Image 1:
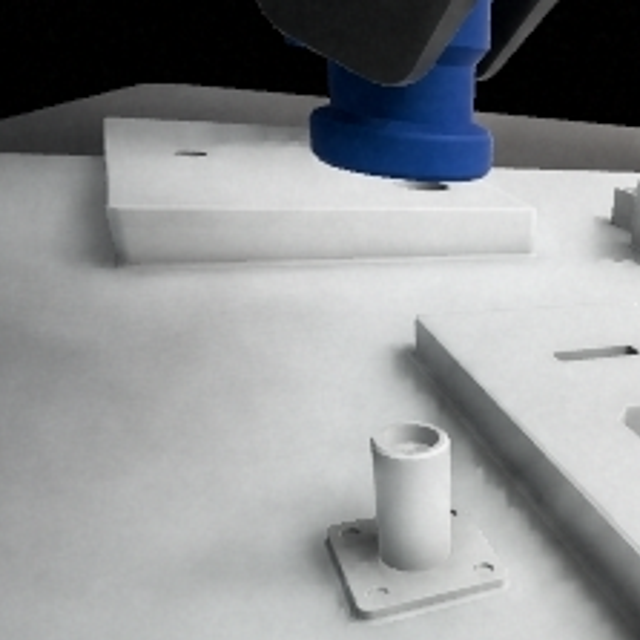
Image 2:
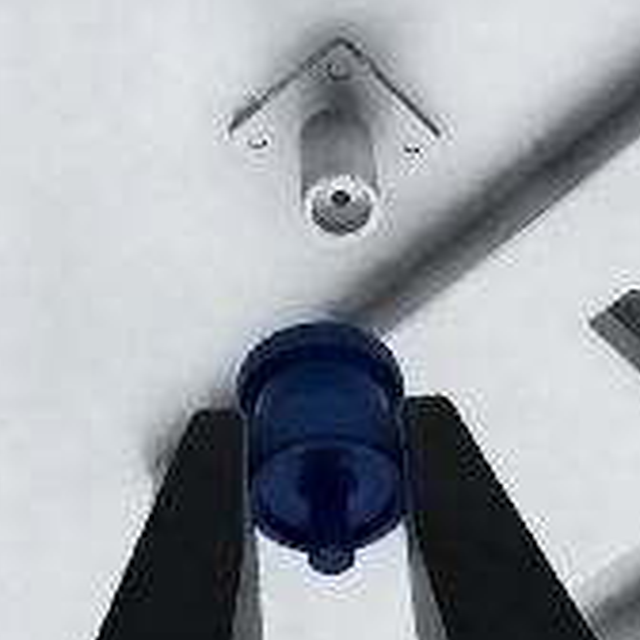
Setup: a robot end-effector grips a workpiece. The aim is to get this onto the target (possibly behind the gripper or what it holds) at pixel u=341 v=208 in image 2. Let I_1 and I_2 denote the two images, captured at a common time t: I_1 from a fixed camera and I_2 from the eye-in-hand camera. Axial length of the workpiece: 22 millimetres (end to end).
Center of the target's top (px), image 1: [410, 437]
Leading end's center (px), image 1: [404, 164]
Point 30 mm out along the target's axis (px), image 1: [397, 125]
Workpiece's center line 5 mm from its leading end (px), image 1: [403, 96]
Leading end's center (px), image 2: [319, 384]
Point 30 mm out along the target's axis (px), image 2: [357, 382]
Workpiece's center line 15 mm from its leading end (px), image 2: [327, 499]
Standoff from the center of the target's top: 27.5 mm
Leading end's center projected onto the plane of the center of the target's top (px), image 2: [311, 226]
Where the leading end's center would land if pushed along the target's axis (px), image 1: [415, 453]
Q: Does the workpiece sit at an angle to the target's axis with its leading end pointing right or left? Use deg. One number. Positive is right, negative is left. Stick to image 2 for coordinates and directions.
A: 0
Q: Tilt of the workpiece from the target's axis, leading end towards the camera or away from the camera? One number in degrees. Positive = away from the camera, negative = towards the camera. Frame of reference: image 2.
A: -1
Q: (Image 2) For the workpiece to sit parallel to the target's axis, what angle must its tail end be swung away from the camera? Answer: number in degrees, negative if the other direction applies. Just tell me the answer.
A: -1
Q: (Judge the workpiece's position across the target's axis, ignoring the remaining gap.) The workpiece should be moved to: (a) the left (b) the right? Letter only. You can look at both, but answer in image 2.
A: b
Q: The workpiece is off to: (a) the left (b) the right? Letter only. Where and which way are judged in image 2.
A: a
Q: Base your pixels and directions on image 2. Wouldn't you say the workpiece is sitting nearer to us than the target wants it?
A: No
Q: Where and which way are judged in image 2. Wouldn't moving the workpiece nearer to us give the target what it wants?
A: Yes
